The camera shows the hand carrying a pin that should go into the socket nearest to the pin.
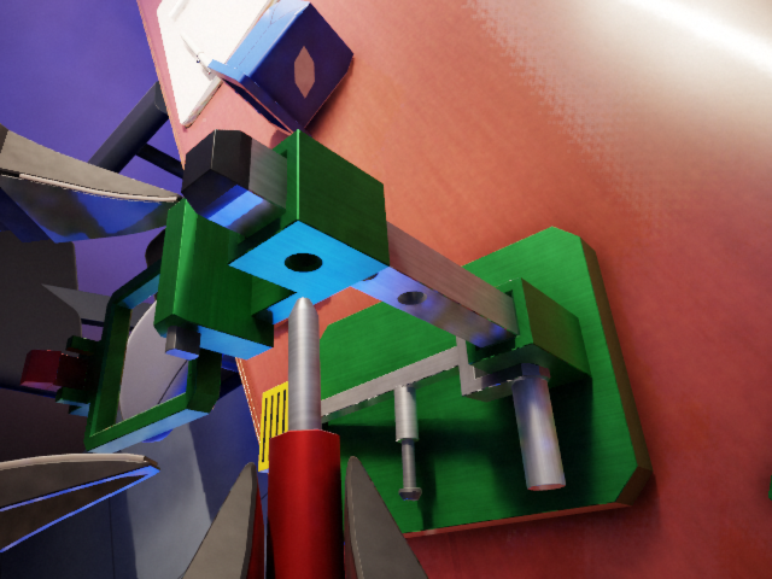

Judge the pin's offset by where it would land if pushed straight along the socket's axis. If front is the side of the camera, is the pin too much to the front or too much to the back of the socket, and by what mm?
Too much to the front, 7.5 mm.

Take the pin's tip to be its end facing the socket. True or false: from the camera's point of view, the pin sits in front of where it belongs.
True

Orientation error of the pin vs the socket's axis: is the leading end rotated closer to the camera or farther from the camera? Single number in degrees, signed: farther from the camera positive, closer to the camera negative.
5

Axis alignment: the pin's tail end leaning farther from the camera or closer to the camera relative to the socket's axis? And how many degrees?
Closer, 5°
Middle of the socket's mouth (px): (303, 262)
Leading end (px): (303, 300)
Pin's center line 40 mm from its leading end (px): (305, 505)
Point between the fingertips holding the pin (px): (307, 481)
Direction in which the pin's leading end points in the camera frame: [-0.08, -0.84, 0.53]
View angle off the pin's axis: 59°
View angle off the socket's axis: 60°
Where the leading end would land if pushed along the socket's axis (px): (303, 244)
